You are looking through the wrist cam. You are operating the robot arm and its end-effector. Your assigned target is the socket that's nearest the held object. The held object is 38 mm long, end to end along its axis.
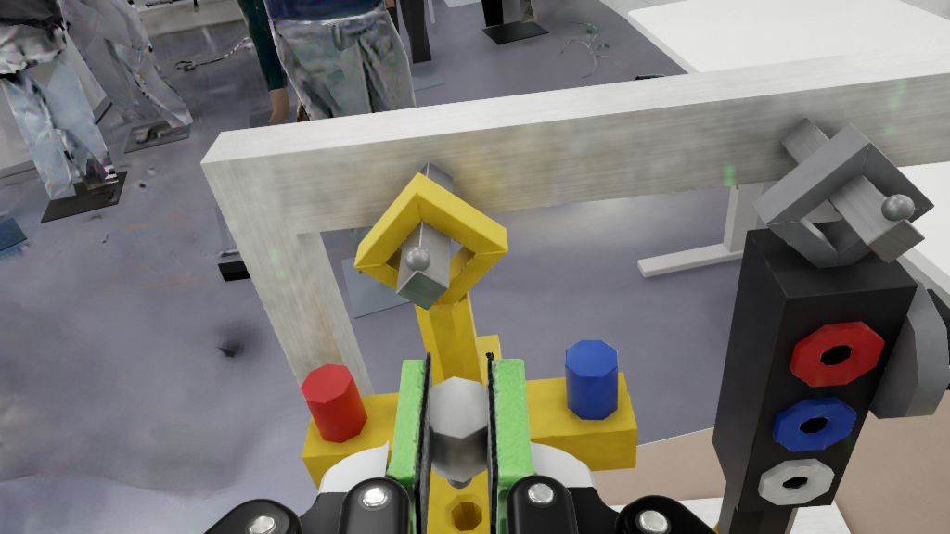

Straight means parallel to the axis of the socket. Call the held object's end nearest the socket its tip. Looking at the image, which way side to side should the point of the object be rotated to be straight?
Right
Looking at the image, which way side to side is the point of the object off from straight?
Left
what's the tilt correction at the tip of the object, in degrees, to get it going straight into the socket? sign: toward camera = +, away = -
+8°
